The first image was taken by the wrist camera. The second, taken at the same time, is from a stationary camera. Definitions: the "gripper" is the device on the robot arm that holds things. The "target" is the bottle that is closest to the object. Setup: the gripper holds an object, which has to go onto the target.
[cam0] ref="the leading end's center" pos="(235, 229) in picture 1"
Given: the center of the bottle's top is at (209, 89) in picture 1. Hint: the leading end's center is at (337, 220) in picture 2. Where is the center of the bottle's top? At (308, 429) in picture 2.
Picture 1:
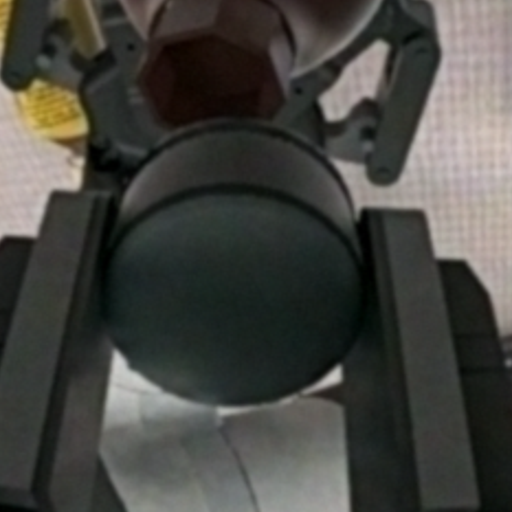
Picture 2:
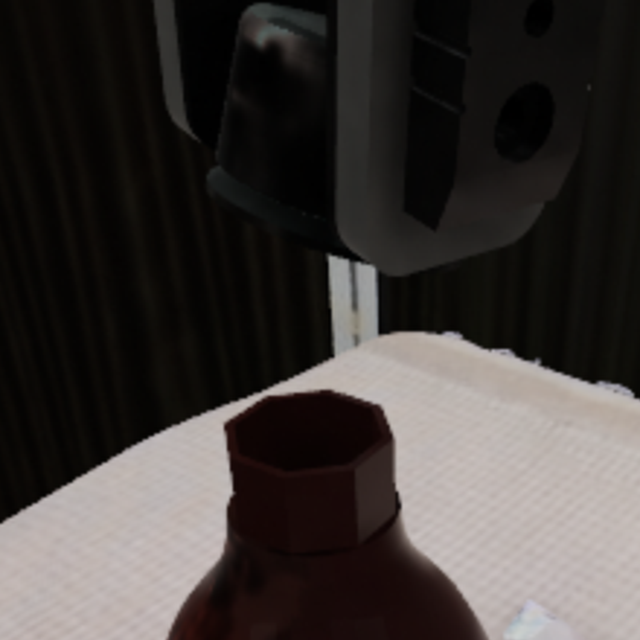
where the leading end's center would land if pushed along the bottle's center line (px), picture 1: (258, 86)
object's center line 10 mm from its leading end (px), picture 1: (233, 273)
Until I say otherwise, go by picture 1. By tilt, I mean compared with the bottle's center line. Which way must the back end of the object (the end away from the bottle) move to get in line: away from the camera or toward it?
Away from the camera
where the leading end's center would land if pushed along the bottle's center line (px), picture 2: (349, 448)
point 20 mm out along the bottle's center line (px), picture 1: (188, 178)
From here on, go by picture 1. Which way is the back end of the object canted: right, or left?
It's canted right.
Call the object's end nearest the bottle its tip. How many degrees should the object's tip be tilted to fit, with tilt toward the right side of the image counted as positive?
2°
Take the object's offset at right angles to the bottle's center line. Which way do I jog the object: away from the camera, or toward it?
away
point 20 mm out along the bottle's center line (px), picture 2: (297, 287)
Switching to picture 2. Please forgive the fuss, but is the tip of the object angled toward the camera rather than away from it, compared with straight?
Yes
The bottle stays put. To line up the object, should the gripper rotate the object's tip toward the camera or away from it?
Rotate the tip 5° away from the camera.
